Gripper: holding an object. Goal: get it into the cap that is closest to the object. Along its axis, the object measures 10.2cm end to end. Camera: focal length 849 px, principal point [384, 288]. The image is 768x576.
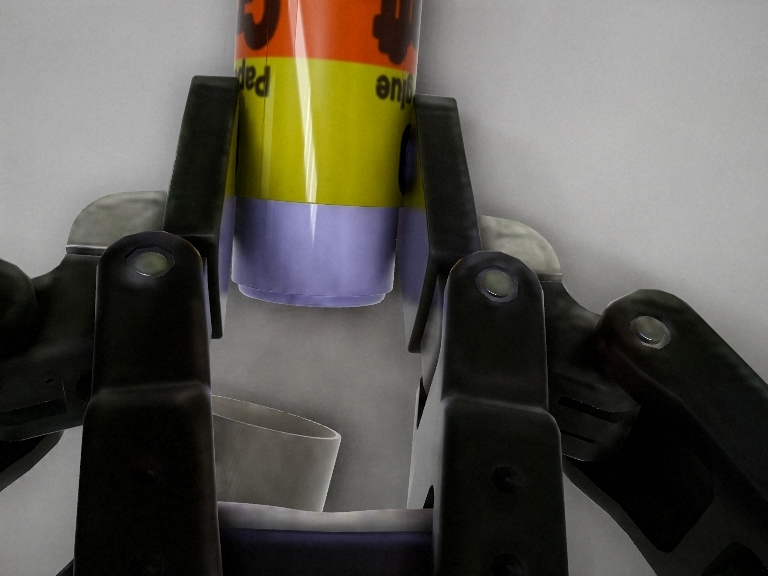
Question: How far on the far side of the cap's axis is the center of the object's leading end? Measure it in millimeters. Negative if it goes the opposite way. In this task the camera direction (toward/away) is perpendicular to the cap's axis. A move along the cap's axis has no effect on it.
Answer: -1.5

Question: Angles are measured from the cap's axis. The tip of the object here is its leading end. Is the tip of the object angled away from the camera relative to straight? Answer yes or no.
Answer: yes

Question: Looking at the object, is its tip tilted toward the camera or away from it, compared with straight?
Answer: away

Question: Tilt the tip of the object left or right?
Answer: Left

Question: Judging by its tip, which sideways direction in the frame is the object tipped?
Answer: Right
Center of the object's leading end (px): [312, 295]
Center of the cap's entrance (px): [258, 414]
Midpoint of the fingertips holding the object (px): [321, 133]
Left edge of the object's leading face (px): [238, 290]
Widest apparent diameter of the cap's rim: 163 px
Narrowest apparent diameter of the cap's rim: 21 px
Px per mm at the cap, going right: 6.0
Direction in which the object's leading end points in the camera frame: [-0.07, 0.99, 0.14]
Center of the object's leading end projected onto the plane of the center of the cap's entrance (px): [277, 421]
